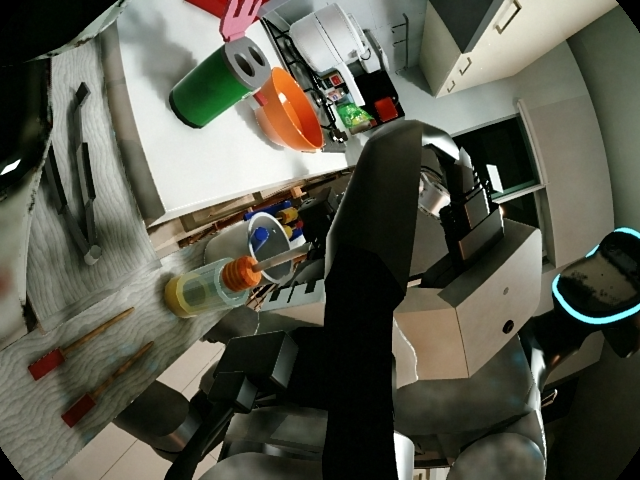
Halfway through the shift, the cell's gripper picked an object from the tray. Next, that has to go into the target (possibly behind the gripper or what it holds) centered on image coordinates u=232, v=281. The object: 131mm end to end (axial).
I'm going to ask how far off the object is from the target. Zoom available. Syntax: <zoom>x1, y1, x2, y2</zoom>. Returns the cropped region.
<zoom>150, 200, 340, 390</zoom>
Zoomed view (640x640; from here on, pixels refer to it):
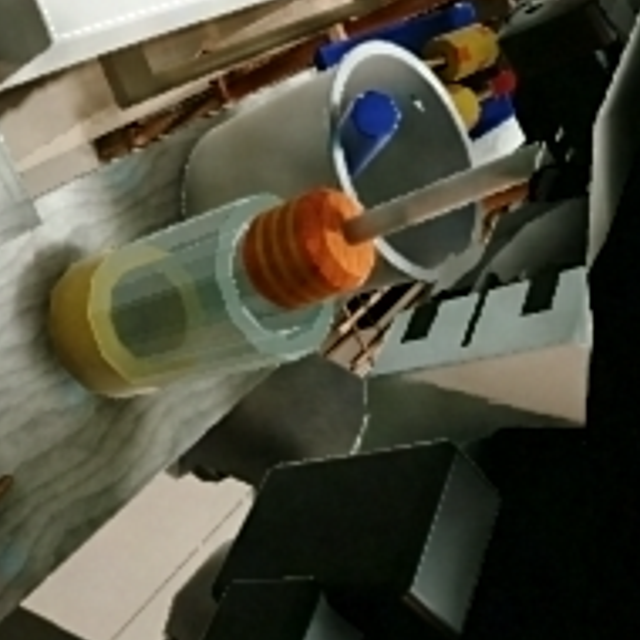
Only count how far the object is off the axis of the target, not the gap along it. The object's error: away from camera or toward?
Toward the camera.
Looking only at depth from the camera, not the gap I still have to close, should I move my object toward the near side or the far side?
Toward the far side.
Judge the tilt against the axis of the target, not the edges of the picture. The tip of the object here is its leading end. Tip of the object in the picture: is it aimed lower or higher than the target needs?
lower
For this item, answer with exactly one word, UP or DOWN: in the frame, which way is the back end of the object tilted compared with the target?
UP
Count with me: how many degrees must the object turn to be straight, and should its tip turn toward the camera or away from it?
6.6 degrees, away from the camera.
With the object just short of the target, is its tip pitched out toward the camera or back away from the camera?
Out toward the camera
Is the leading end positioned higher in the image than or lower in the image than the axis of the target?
higher
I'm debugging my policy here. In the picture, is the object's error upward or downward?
Upward
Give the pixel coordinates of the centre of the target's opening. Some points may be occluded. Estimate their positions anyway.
(279, 275)
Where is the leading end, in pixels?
(270, 264)
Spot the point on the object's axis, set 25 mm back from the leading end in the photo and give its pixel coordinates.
(346, 234)
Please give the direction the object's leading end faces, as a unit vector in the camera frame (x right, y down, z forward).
[-0.89, 0.36, 0.28]
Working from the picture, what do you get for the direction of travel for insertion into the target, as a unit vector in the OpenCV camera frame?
[-0.87, 0.30, 0.39]
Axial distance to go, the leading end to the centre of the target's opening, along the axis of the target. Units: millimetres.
11.9 mm
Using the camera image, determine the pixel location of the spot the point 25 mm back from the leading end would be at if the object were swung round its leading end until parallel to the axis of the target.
(341, 241)
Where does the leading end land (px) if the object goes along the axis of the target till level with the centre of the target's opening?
(239, 273)
